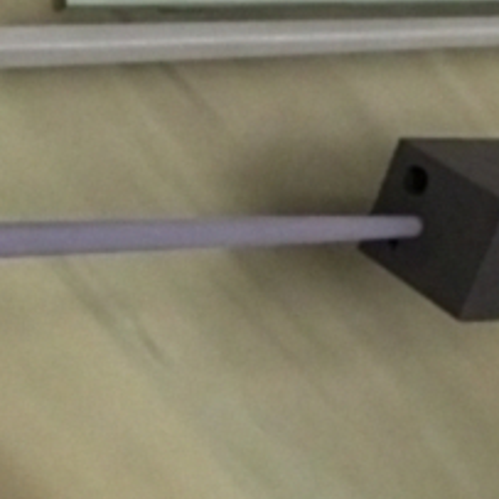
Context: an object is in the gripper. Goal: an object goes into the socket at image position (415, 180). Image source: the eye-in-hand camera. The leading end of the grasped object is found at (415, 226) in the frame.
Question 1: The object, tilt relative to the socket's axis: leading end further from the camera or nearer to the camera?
further
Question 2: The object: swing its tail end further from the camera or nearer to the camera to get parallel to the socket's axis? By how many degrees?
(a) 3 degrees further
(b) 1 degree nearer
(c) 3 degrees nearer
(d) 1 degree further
a
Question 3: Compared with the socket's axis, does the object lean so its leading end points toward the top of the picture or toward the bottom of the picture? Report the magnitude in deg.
up, 1 degree
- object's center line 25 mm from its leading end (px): (319, 229)
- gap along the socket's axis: 0 mm
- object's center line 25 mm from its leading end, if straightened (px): (314, 227)
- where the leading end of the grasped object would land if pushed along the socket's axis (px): (416, 226)
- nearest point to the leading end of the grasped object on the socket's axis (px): (414, 180)
